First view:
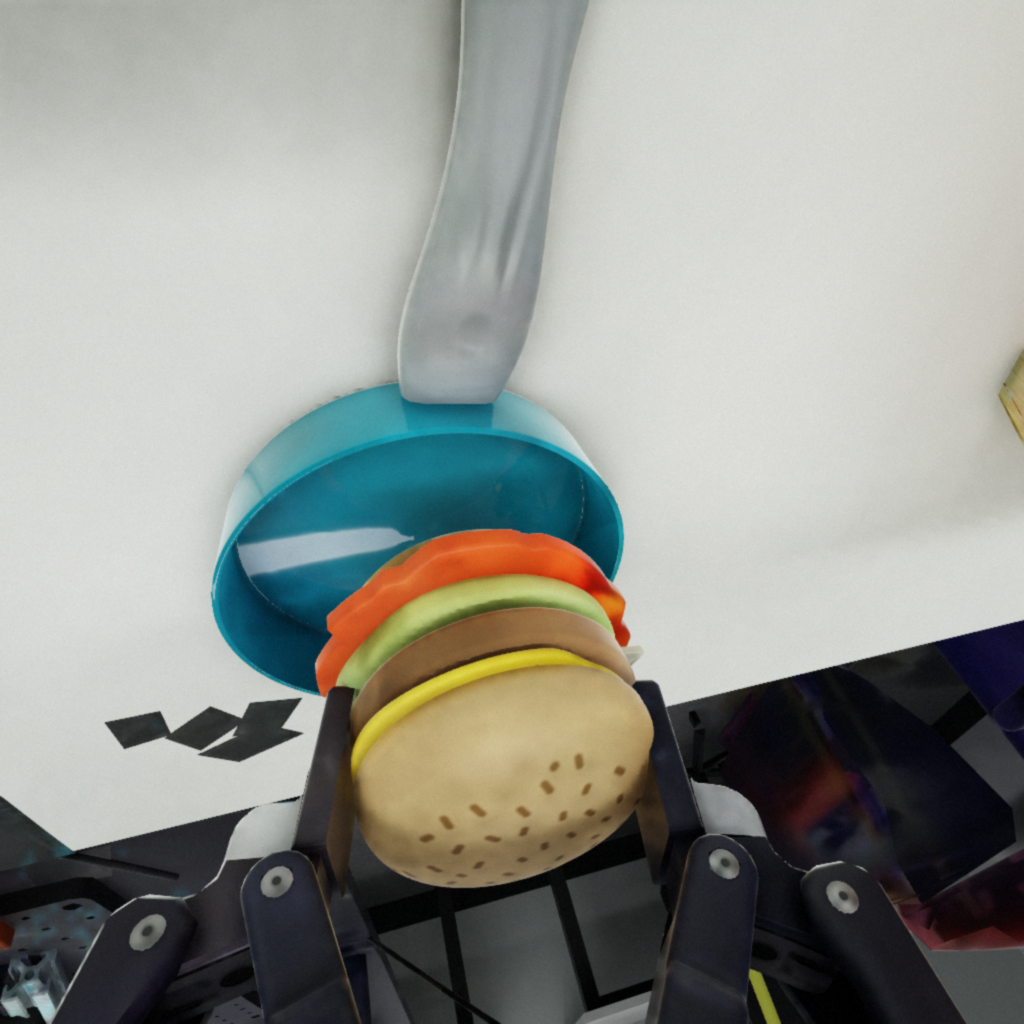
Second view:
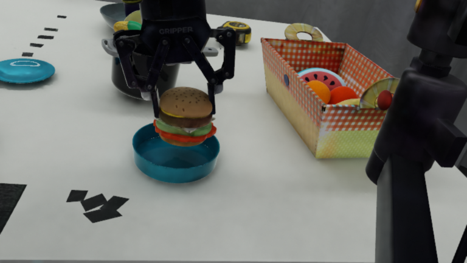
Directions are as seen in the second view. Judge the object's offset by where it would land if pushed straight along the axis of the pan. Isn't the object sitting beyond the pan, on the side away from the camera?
Yes
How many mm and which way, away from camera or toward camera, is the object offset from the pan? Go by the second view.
2.3 mm away from the camera.
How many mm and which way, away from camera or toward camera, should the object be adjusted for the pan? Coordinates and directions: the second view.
2.3 mm toward the camera.
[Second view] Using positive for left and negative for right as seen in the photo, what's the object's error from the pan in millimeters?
-6.0 mm
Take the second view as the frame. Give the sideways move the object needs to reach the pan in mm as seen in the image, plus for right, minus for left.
-6.0 mm
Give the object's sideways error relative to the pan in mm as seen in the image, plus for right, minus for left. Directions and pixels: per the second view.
+6.0 mm
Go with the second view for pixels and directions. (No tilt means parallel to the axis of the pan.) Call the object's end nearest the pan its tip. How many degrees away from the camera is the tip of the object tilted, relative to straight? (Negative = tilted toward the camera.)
-5.1°
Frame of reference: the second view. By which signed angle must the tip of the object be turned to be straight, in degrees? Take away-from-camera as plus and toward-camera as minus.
+5.1°
